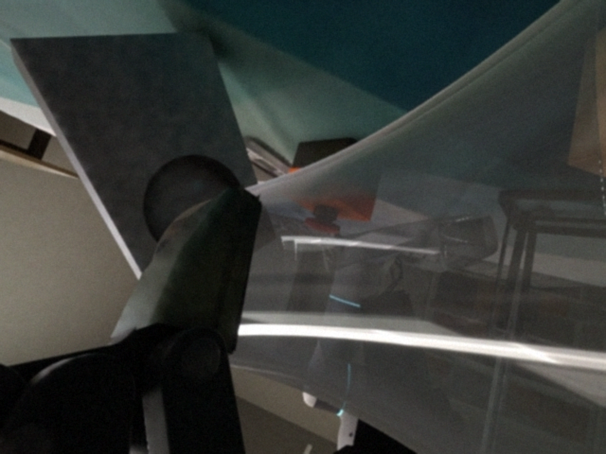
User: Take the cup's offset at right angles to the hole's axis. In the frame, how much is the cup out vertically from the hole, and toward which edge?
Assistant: 32 mm, toward the bottom edge
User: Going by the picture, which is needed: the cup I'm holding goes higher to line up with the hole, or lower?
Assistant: higher
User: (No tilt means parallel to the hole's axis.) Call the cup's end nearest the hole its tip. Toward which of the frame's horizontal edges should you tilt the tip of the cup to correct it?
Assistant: Toward the top edge
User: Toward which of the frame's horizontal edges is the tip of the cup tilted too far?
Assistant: Toward the bottom edge
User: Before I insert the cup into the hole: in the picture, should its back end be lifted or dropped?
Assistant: Dropped
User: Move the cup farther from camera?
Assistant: Yes
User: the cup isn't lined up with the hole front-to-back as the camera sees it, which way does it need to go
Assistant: back, away from the camera
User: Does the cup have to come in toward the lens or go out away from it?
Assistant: out
